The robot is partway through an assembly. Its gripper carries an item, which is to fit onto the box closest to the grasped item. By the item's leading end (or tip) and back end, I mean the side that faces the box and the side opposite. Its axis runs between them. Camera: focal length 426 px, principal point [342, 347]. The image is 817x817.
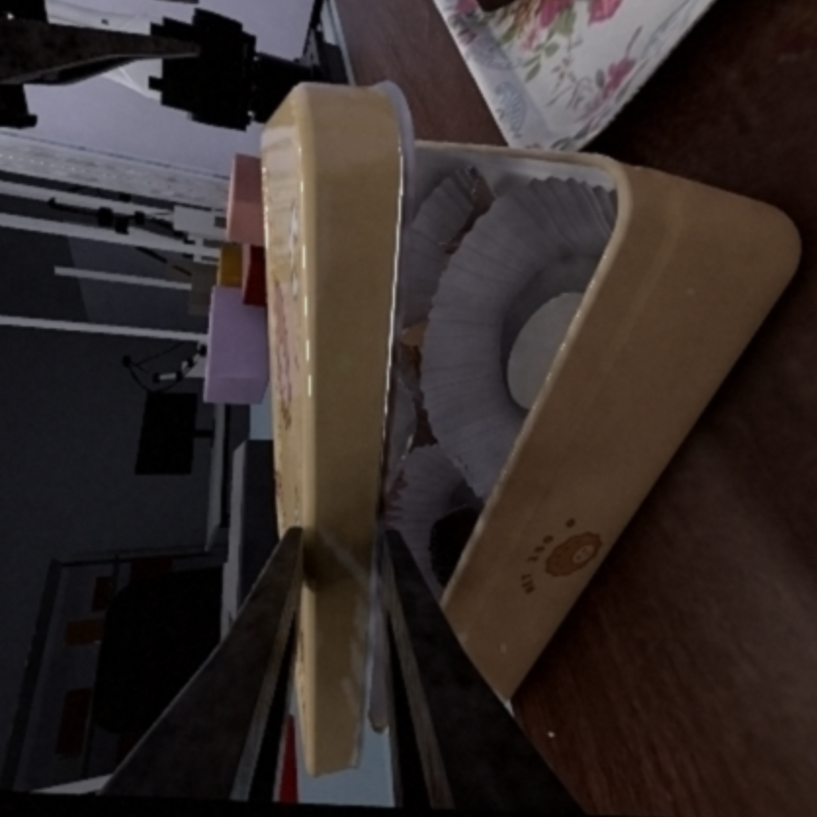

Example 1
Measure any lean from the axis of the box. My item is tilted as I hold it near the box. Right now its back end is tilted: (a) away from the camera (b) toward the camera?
a
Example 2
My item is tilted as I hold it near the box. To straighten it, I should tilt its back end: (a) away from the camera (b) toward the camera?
b
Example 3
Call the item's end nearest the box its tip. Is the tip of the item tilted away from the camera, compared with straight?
No
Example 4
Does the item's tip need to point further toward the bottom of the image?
Yes
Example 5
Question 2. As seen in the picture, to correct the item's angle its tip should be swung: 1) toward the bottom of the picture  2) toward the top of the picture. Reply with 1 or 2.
1
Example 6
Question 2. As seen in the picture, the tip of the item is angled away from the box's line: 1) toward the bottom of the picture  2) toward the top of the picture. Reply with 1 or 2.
2
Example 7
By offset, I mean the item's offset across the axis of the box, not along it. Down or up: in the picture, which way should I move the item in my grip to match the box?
up
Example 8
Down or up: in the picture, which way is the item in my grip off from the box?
down
